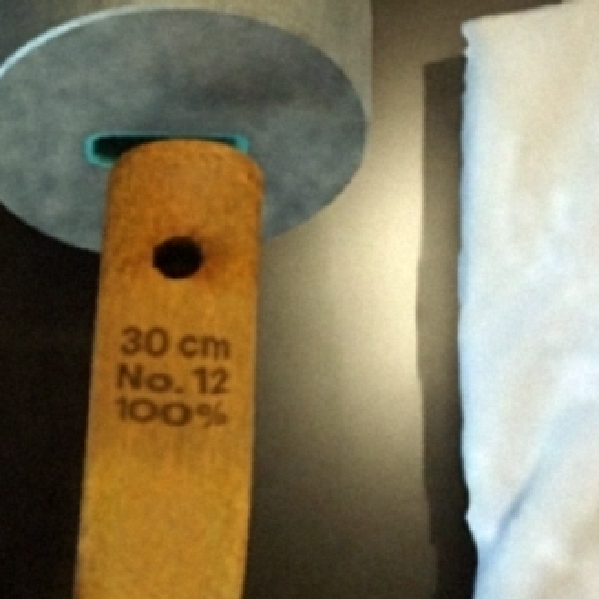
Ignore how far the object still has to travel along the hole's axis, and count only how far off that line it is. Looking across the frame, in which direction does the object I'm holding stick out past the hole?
To the right.
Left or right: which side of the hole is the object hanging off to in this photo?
right
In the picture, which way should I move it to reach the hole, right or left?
left
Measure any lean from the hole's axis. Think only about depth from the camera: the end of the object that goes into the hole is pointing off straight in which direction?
Away from the camera
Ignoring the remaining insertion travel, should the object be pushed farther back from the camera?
Yes.
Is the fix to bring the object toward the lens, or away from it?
Away from the lens, 11 mm.
